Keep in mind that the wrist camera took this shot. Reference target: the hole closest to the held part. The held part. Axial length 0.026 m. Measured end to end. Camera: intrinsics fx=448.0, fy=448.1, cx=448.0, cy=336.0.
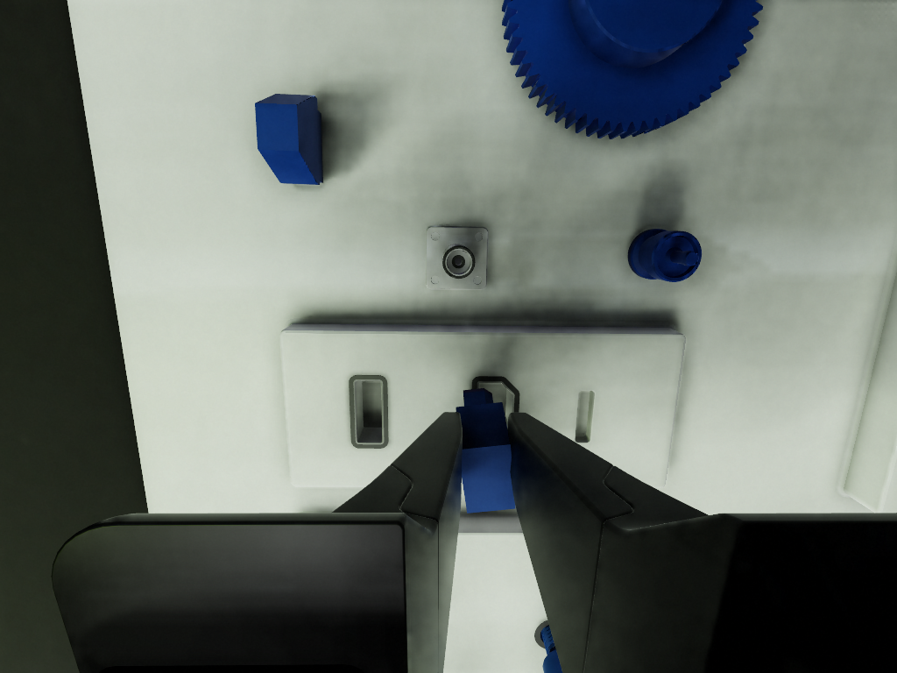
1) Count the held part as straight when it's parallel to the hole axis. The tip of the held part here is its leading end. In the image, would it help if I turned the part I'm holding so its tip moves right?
No
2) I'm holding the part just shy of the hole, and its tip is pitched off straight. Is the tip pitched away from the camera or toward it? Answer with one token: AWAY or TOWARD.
TOWARD
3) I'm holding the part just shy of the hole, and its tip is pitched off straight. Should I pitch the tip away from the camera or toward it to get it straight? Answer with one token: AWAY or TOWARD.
AWAY
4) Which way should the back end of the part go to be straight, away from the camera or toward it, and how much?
Toward the camera, 14 degrees.
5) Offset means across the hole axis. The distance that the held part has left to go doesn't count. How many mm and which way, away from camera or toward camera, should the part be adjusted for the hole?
2.2 mm away from the camera.
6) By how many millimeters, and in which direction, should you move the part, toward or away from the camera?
2.2 mm away from the camera
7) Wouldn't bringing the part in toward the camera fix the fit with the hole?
No
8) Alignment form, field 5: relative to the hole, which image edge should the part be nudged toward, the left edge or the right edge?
Right edge
